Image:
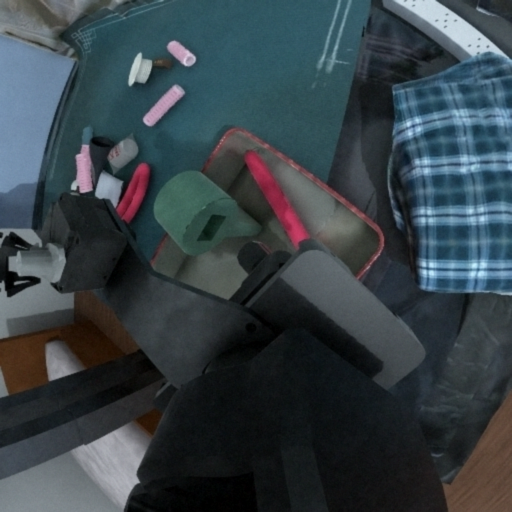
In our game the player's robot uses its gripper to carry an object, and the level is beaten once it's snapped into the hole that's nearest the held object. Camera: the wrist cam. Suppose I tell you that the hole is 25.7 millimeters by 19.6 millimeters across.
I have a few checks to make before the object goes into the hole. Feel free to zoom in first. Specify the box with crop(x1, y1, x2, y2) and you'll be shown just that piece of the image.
crop(160, 180, 280, 300)
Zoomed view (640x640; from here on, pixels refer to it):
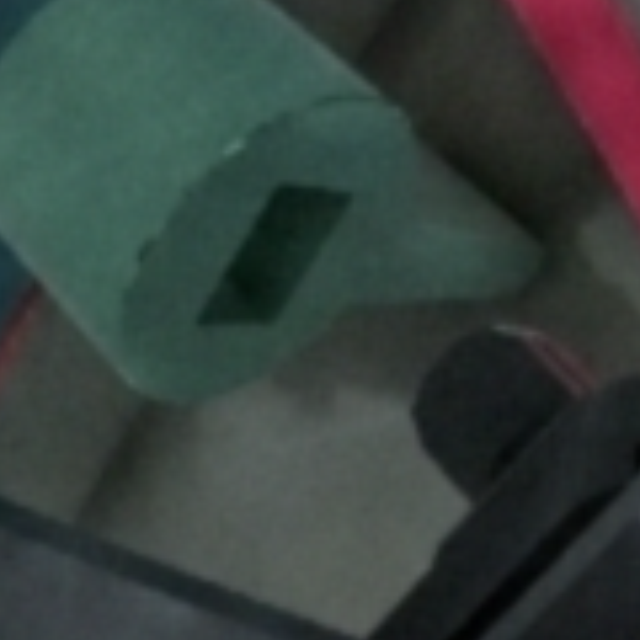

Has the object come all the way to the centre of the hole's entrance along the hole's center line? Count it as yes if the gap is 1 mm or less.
no

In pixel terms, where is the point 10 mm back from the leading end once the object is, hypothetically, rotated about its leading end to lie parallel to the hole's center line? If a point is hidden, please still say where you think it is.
(510,406)

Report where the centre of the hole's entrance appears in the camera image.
(275,257)

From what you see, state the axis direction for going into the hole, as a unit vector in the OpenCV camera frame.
[-0.69, -0.64, 0.33]

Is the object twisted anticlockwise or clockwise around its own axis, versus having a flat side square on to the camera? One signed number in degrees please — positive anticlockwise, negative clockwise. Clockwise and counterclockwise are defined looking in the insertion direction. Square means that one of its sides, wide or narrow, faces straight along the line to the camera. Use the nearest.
19

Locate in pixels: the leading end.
(461,360)

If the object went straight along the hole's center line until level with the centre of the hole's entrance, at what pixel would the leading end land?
(310,219)

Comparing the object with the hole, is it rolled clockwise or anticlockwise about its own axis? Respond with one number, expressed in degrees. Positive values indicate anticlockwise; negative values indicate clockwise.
-4

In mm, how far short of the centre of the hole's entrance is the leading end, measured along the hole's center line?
34 mm

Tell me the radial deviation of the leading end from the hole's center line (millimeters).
8 mm
